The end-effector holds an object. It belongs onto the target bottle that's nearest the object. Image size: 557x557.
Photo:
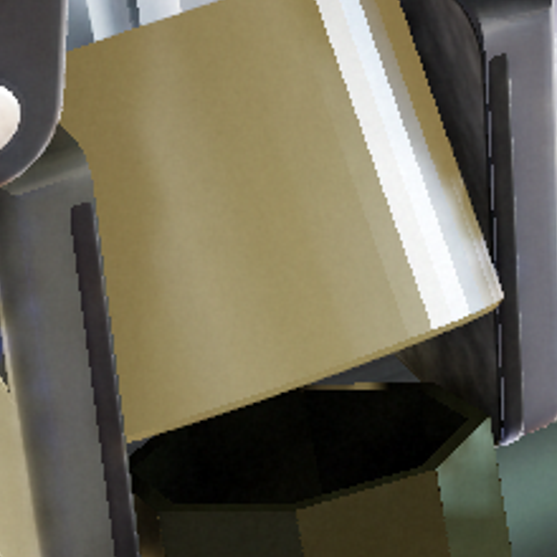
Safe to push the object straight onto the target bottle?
Not yet. Swing the object's back end 10° to the right and 15° nearer to the camera, pivoting on its lower end. Then guide it straight on.

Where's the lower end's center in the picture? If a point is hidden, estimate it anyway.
(289, 378)

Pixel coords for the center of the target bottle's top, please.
(300, 444)

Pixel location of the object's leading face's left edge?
(69, 455)

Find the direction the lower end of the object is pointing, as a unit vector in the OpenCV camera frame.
[0.32, 0.94, 0.10]

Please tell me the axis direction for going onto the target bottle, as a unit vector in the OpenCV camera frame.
[0.12, 0.94, 0.33]

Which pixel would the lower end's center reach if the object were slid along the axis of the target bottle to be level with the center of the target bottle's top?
(300, 440)

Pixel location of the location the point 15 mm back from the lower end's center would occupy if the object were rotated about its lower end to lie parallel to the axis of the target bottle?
(252, 173)
